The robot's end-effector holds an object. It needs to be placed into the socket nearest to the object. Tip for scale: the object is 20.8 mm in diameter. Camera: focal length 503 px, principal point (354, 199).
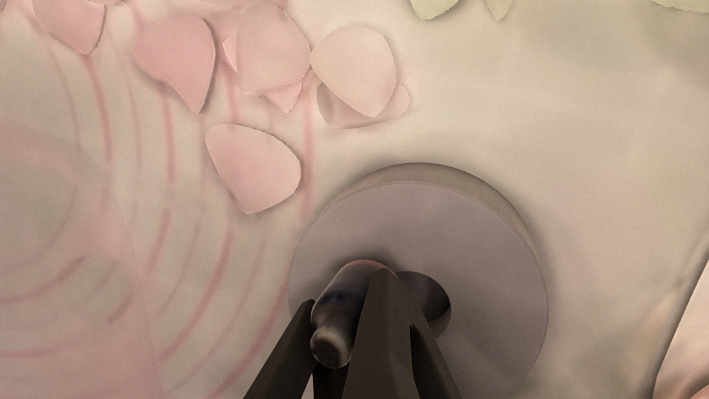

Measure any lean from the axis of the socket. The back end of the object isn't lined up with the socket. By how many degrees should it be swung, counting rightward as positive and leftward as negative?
+5°
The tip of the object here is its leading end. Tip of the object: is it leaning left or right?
Right.
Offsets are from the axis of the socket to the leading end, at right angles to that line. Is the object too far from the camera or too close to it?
Too close to the camera, by 1.4 mm.
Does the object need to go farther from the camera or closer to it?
Farther from the camera, by 1.4 mm.
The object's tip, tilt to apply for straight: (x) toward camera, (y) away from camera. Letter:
x
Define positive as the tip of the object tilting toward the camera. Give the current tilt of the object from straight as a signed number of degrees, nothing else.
-2
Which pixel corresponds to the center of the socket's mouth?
(410, 308)
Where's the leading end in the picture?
(368, 294)
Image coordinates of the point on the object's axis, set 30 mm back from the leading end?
(330, 348)
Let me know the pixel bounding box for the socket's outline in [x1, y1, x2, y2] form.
[370, 271, 450, 344]
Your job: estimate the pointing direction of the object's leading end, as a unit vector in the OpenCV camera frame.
[0.30, -0.21, 0.93]
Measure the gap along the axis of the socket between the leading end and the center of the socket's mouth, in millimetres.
3.9 mm
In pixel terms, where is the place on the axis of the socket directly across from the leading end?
(408, 315)
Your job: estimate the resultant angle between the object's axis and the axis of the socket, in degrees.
5°
